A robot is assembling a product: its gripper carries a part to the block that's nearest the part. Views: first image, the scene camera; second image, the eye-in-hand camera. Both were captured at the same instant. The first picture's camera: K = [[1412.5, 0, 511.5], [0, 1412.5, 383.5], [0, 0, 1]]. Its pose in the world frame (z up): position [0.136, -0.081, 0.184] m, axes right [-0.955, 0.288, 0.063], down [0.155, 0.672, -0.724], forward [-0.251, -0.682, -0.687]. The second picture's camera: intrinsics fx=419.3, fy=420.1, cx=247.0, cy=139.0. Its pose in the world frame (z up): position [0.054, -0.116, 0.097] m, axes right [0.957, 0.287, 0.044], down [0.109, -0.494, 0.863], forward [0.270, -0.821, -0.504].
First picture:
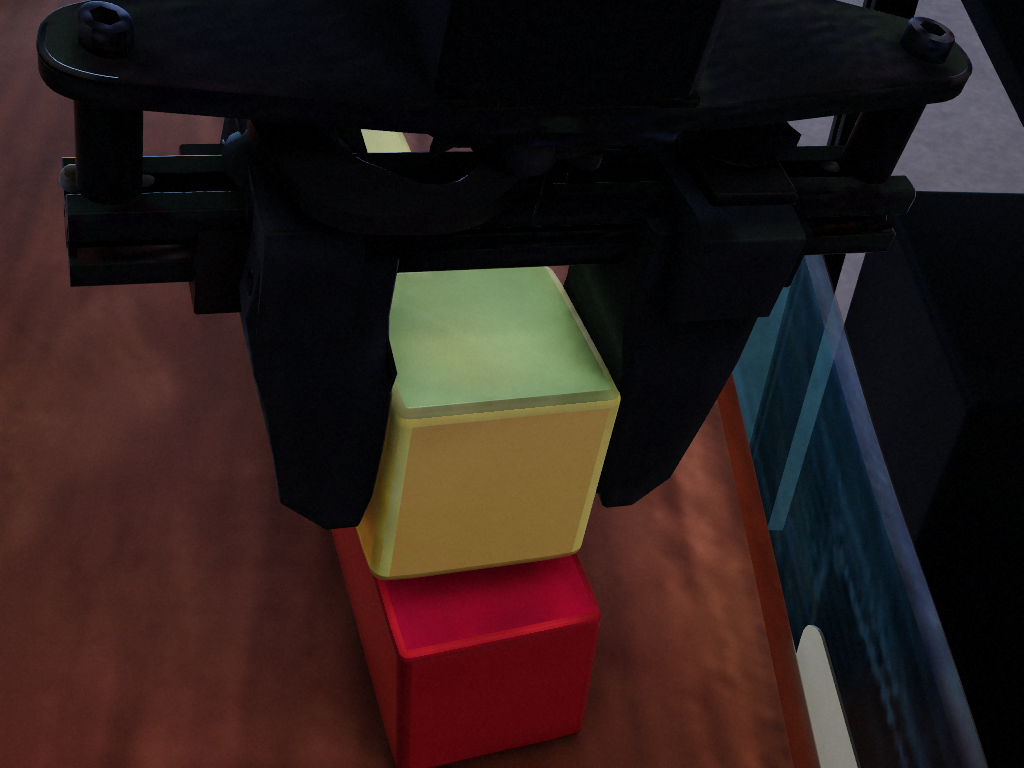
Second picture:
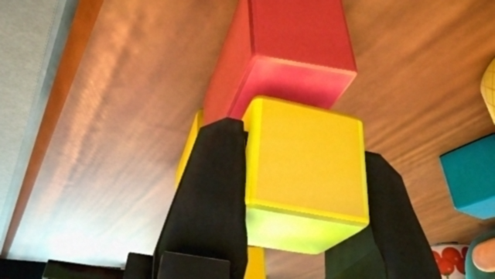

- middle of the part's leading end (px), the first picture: (450, 496)
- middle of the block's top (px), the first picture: (445, 473)
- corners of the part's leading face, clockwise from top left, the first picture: (323, 436), (517, 417), (584, 559), (372, 588)
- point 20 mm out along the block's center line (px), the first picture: (450, 375)
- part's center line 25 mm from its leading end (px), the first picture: (475, 358)
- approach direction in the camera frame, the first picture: [-0.06, 0.72, 0.69]
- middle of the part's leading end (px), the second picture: (290, 131)
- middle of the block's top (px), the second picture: (268, 128)
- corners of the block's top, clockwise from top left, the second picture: (252, 54), (362, 73), (278, 175), (201, 168)
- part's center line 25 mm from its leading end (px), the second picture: (288, 217)
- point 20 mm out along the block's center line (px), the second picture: (273, 189)
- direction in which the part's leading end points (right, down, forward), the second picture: [0.07, -0.86, 0.50]
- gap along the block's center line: 7 mm
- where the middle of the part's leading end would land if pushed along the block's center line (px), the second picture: (288, 111)
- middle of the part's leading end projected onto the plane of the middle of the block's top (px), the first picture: (448, 528)
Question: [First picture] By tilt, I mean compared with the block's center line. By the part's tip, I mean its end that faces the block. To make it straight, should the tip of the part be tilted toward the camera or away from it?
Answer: The tip should be tilted 3.9° away from the camera.
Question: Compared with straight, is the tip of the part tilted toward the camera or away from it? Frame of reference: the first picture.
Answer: The tip is tilted 3.9° toward the camera.
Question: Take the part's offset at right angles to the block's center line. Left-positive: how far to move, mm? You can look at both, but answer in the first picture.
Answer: 1 mm
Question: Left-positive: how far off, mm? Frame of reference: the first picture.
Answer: -1 mm
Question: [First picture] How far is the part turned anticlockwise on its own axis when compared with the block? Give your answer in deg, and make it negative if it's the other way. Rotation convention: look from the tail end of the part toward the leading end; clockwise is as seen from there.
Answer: 0.9
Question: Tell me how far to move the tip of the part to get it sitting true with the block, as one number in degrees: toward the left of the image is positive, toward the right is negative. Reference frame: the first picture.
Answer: -5.4°
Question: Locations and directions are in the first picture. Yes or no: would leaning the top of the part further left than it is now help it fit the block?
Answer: yes
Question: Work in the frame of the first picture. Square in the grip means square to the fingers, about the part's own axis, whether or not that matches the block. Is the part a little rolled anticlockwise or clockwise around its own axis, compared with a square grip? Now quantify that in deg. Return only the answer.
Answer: anticlockwise, 1.3 degrees
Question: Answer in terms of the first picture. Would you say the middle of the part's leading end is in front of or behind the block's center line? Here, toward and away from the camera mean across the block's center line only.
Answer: in front
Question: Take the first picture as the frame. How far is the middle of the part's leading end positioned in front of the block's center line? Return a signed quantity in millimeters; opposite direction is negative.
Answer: 11
